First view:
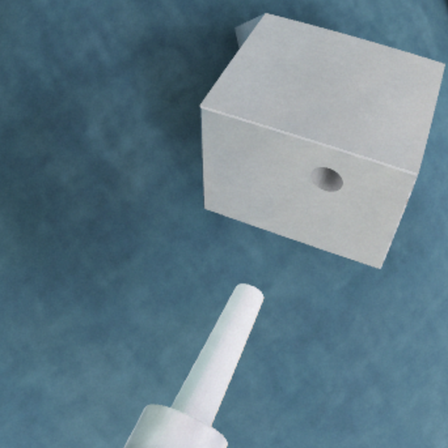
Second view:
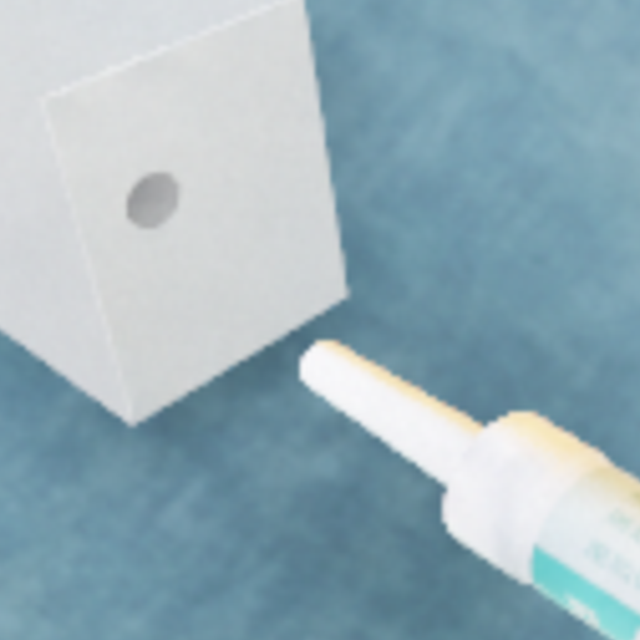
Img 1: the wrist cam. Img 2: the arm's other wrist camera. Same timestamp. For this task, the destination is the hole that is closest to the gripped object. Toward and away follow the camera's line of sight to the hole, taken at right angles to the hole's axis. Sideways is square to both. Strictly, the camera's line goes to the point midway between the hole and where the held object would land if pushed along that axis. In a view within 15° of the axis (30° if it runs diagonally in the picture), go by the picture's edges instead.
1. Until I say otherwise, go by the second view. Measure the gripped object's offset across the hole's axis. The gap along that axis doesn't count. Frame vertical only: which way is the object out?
Toward the bottom
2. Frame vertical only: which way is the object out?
Toward the bottom
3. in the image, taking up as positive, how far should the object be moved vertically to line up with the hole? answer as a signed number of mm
+6.6 mm
